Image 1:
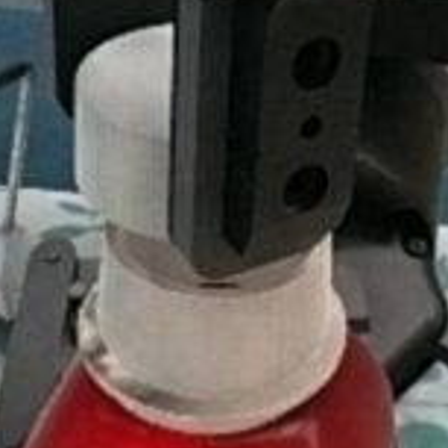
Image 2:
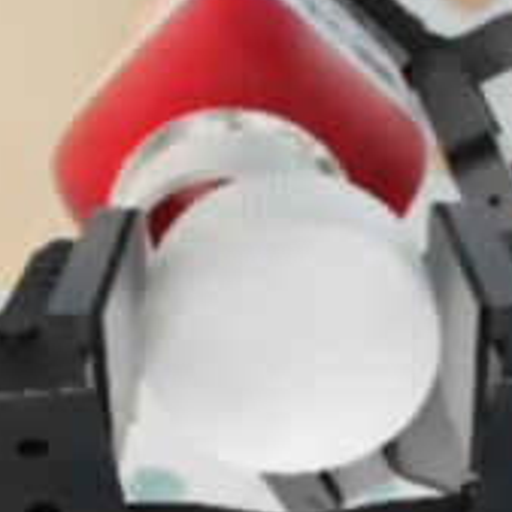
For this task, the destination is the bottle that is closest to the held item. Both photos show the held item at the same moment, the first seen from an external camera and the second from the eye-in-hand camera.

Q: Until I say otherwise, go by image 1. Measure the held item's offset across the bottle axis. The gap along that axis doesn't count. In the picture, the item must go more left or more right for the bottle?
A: More right

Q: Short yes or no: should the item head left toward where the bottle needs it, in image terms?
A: No

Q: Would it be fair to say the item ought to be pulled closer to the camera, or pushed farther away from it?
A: pulled

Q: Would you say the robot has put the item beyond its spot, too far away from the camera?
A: Yes

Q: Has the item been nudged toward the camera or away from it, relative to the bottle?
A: Away from it
